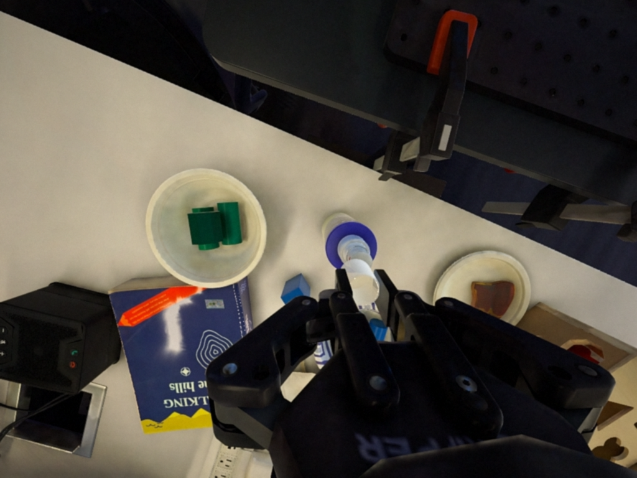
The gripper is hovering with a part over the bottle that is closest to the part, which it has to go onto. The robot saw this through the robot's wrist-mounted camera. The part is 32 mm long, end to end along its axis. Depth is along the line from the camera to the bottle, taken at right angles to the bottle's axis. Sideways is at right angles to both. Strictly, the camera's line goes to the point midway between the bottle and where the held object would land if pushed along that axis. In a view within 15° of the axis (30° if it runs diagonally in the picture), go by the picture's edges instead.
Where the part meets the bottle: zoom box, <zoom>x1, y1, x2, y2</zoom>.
<zoom>320, 230, 420, 330</zoom>
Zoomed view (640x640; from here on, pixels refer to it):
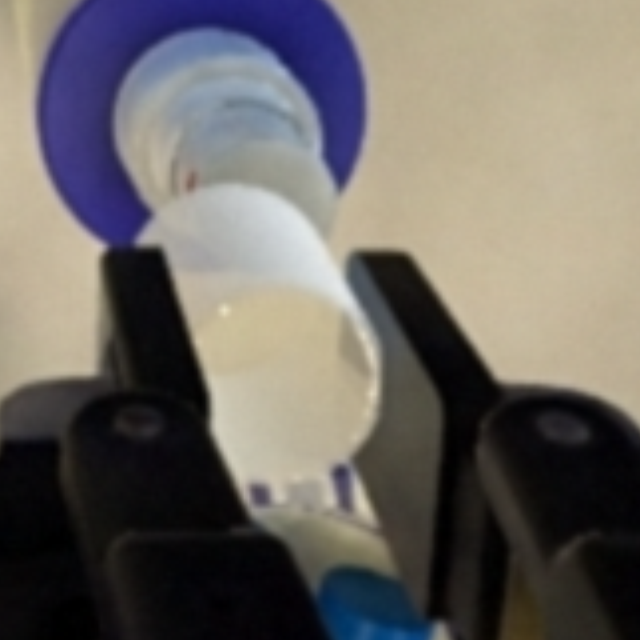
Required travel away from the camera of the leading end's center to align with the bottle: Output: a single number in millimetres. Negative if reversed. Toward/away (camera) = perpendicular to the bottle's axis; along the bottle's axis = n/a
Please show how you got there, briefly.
Leading end at (226, 284), bottle at (267, 208)
Gap along the axis ≈ 2.0 mm
Pushed straight on, it lands at (224, 278)
Its miss has a component of 40.7 px further from the camera
Scale that way ≈ 7.96 px/mm
Offset = 40.7 / 7.96 = 5.1 mm
Answer: -5.1
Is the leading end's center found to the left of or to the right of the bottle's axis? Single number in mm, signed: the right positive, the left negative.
-8.7
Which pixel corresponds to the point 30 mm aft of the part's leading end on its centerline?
(276, 381)
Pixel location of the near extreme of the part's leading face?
(177, 198)
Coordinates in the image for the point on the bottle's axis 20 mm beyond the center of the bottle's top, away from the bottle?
(301, 260)
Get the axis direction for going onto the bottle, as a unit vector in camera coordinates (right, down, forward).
[-0.01, -0.18, 0.98]
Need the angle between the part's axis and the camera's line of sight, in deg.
21 degrees
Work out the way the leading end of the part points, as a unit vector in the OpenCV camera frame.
[-0.02, -0.18, 0.98]
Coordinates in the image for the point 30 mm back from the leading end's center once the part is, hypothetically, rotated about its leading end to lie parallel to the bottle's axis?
(274, 382)
